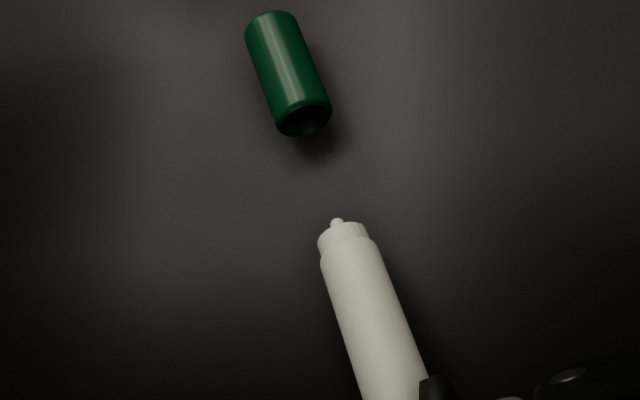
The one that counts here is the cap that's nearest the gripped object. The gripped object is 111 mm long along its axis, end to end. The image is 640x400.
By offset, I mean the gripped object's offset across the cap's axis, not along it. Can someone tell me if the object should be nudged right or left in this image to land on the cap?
It should be nudged right.
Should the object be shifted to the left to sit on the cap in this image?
No
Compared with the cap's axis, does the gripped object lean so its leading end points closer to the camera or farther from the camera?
farther
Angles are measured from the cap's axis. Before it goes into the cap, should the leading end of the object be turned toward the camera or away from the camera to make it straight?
toward
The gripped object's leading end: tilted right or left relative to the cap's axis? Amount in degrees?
1° right
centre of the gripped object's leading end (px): (335, 219)
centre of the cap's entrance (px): (305, 120)
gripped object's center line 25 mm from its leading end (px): (361, 291)
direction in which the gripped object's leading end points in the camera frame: [-0.26, -0.76, 0.60]
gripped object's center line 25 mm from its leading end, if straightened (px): (365, 297)
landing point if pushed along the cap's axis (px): (298, 123)
